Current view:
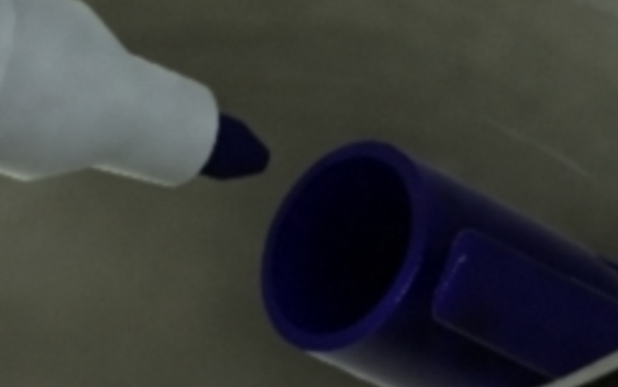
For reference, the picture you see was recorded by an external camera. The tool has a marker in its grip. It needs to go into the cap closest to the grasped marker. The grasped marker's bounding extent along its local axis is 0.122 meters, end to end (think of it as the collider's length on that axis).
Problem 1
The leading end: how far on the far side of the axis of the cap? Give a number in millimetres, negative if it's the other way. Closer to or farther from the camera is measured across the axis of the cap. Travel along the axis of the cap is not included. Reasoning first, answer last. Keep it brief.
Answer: Leading end at (265, 161), cap at (341, 244)
Gap along the axis ≈ 15.6 mm
Pushed straight in, it lands at (415, 236)
Its miss has a component of 63.3 px nearer to the camera
Scale that way ≈ 9.82 px/mm
Offset = 63.3 / 9.82 = 6.4 mm
=> -6.4
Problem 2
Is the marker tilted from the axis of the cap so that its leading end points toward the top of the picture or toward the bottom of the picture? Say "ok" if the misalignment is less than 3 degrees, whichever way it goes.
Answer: up
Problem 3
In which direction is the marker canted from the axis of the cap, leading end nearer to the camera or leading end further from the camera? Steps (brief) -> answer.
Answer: If it were straight, the marker would be seen about 48° from end-on
It's seen about 51° from end-on
Its rear end leans 51 - 48 = 3° further from the camera, so its leading end points nearer to the camera
=> nearer
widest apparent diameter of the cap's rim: 188 px
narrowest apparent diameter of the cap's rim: 127 px
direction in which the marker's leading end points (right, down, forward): [0.75, 0.24, 0.61]
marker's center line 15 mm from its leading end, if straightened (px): (113, 86)
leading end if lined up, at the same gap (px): (190, 171)
